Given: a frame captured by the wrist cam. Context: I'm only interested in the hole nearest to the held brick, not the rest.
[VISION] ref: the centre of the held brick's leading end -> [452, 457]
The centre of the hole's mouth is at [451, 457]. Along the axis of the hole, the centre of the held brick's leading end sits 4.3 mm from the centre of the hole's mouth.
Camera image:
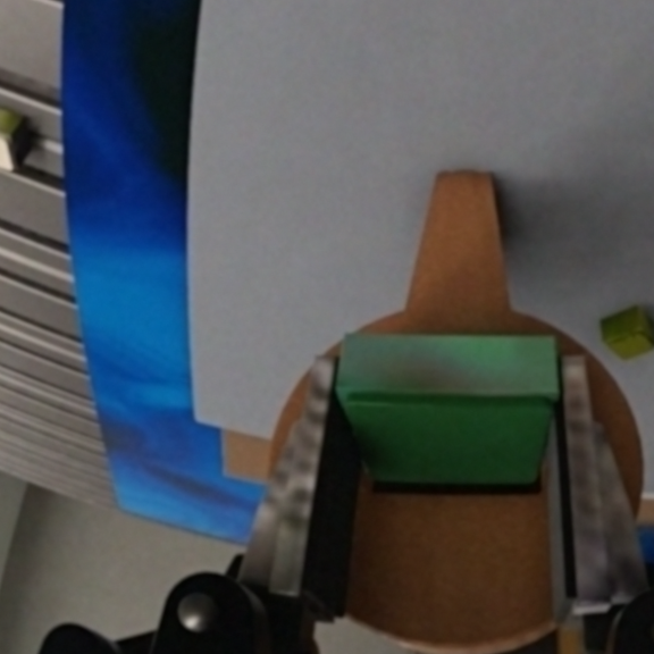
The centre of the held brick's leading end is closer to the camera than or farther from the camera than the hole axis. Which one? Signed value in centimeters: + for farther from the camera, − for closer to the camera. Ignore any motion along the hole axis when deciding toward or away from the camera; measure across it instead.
-0.19
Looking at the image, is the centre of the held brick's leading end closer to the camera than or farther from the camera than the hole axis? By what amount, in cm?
0.19 cm closer
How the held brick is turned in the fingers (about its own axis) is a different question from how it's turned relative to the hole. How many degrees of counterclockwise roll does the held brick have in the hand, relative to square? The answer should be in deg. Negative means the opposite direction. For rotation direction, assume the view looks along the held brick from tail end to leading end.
+0.5
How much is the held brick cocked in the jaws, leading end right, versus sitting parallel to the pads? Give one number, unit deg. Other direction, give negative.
-2.4
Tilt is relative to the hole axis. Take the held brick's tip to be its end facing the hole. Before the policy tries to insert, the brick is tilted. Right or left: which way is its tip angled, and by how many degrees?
Left, 3.4 degrees
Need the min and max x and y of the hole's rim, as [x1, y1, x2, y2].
[355, 419, 547, 494]
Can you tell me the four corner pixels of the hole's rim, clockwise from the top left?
[363, 419], [543, 419], [547, 494], [355, 491]
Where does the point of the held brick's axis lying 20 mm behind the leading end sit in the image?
[449, 407]
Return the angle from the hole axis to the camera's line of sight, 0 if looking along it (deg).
21.6
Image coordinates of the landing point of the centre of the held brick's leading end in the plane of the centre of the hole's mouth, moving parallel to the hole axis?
[454, 465]
